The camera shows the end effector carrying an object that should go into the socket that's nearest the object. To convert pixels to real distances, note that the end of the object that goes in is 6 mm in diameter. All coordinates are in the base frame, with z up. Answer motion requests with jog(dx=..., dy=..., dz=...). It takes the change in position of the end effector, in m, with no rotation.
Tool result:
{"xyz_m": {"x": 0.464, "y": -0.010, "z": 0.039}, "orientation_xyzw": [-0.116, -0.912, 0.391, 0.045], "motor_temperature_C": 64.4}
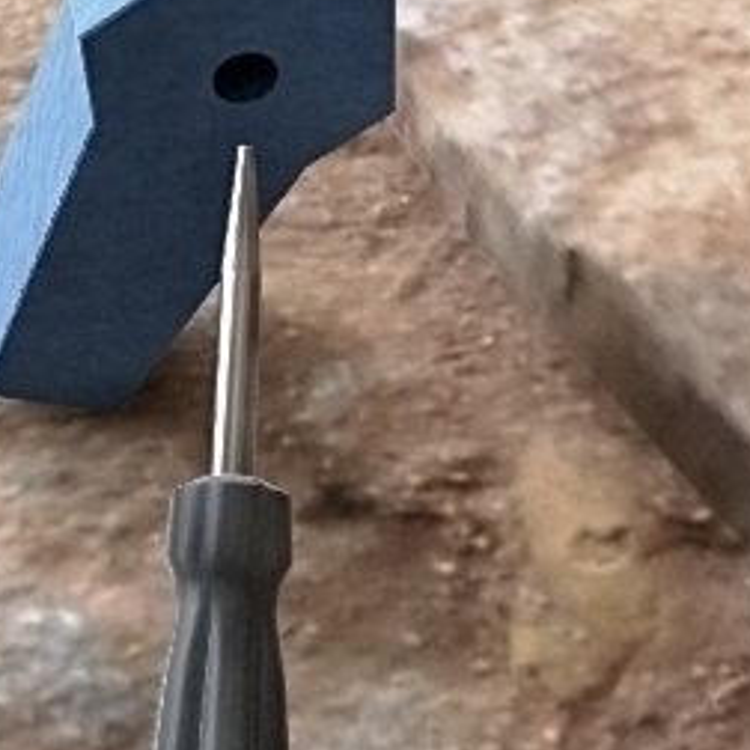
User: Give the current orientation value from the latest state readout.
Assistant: [-0.116, -0.912, 0.391, 0.045]
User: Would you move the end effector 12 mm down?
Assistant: jog(dx=0.000, dy=0.000, dz=-0.012)
